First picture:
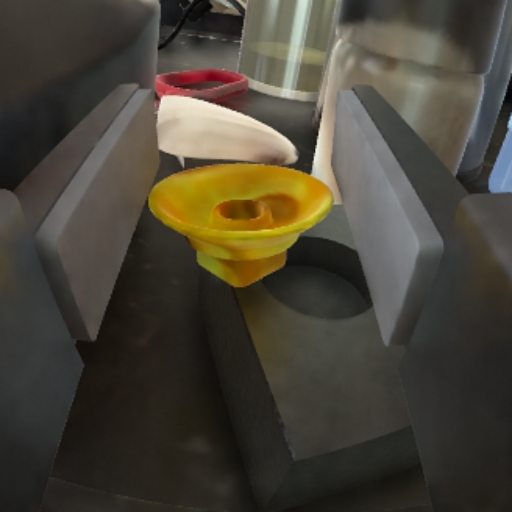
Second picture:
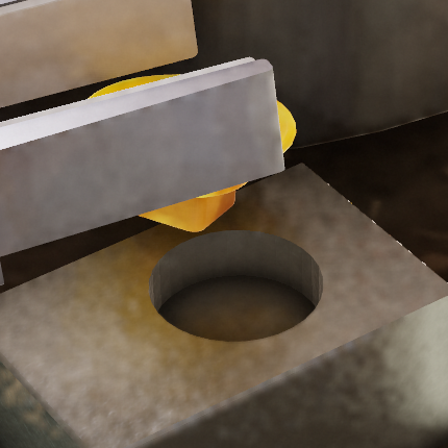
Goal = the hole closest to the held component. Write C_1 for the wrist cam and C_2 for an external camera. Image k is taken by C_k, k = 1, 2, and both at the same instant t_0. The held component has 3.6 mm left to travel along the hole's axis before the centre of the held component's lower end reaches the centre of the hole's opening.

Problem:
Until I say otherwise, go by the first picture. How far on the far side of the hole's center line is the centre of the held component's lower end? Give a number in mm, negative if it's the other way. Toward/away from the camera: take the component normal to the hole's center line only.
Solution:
-7.3
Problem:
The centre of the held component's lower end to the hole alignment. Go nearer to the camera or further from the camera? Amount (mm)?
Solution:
further, 7.3 mm
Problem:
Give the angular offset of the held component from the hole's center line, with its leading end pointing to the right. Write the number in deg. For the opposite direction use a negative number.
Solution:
9
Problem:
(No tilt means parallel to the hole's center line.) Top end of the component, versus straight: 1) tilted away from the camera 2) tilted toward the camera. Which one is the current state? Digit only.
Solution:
1
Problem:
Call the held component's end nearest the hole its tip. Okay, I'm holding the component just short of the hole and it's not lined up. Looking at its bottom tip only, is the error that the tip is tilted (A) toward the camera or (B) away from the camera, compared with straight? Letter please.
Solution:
A
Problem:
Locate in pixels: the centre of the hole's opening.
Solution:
x=320, y=273
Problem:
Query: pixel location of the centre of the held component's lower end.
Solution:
x=241, y=263
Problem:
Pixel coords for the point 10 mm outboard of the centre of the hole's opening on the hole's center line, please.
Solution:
x=331, y=239
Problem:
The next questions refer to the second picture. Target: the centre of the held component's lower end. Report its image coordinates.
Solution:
x=181, y=207
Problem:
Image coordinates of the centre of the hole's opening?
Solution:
x=235, y=284
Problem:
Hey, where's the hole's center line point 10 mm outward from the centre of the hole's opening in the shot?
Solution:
x=234, y=238
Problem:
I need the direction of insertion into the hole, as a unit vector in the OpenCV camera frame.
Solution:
[0.08, 0.78, 0.62]
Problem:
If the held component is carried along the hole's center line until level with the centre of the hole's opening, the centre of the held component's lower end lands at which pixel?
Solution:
x=182, y=223
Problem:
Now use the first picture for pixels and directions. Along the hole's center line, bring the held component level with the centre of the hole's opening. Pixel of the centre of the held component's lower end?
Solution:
x=239, y=275
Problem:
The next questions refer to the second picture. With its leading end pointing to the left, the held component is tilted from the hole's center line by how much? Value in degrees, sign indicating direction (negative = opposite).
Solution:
6
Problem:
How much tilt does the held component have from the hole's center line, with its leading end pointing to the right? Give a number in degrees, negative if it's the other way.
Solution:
-6
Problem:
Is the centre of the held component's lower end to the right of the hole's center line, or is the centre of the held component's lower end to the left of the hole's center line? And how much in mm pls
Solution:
left, 8.8 mm
